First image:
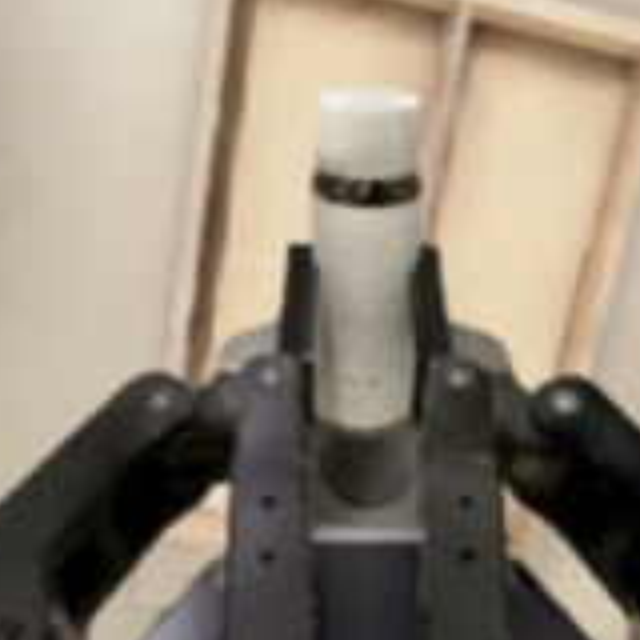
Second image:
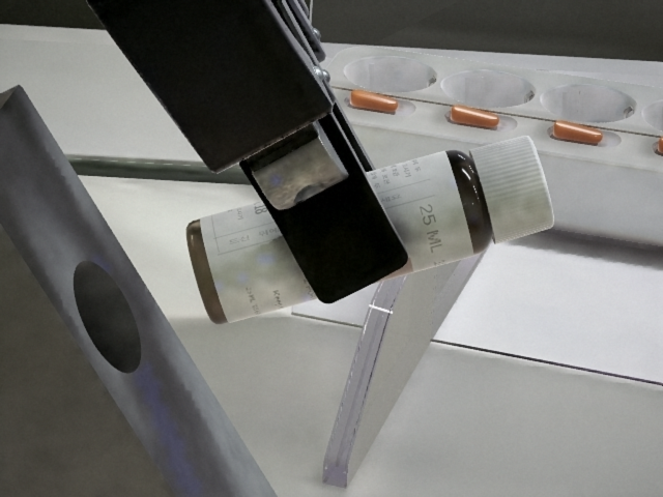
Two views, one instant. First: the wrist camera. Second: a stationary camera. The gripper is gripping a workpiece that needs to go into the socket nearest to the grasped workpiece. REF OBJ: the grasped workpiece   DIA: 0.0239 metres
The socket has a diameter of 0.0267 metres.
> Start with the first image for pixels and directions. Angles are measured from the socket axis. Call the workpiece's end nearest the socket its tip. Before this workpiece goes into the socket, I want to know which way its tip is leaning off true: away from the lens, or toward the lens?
Toward the lens
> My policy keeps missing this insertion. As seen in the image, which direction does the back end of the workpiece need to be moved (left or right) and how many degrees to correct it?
Right, 15 degrees
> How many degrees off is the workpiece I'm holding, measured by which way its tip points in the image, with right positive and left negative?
15°
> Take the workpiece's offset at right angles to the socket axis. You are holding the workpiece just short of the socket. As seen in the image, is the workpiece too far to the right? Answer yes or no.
No
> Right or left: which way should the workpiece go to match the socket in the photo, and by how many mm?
Right, 6.2 mm
